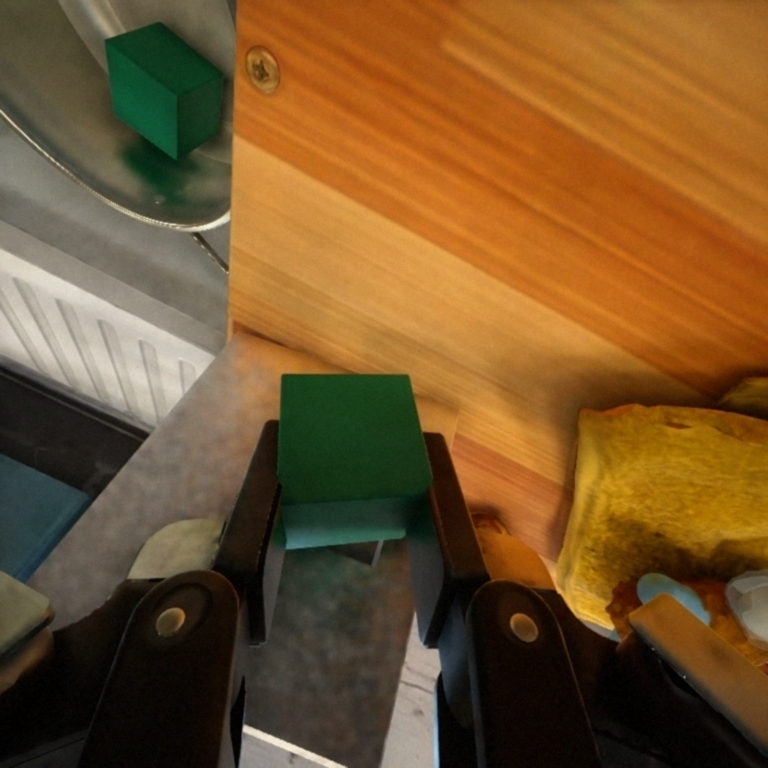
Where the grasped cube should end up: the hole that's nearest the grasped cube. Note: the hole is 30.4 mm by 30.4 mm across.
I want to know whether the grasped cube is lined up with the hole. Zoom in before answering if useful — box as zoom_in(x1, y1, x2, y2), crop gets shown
zoom_in(170, 400, 430, 660)
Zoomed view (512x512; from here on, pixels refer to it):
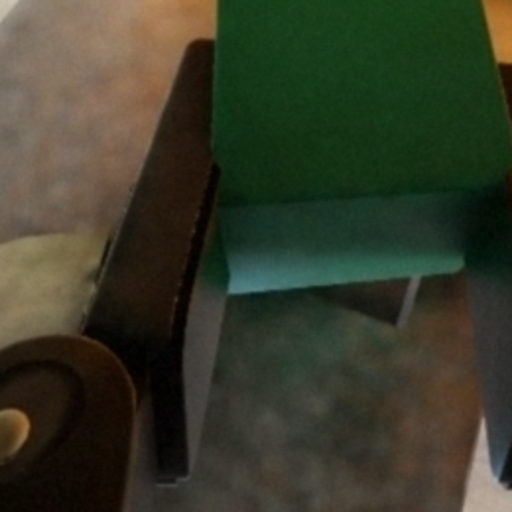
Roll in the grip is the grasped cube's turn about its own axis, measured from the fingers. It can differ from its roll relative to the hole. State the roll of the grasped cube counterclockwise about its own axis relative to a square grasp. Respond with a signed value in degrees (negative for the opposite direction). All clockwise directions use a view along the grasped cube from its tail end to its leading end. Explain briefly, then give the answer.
Across its leading end, its midline runs from [222, 176] to [442, 163]
Square in the fingers, that would run from [224, 161] to [443, 177]
So it's rolled about 8° counterclockwise
So: 8
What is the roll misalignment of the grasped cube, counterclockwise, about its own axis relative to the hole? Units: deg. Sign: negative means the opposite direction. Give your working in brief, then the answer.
Across its leading end, its midline runs from [222, 176] to [442, 163]
Matched to the hole, that would run from [234, 131] to [439, 208]
So it's rolled about 25° counterclockwise
So: 25
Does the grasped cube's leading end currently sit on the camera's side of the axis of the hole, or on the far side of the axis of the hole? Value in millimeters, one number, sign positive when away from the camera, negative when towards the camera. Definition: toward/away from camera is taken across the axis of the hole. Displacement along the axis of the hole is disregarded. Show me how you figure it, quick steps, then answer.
Leading end at [336, 169], hole at [335, 178]
Gap along the axis ≈ 4.8 mm
Pushed straight in, it lands at [333, 183]
Its miss has a component of 5.2 px towards the camera
Scale that way ≈ 7.01 px/mm
Offset = 5.2 / 7.01 = 0.7 mm
So: -0.7
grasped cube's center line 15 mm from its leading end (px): [347, 118]
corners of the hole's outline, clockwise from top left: [279, 53], [467, 122], [404, 330], [180, 244]
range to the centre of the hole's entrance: 10.8 cm
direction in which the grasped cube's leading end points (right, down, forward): [-0.18, 0.61, 0.77]
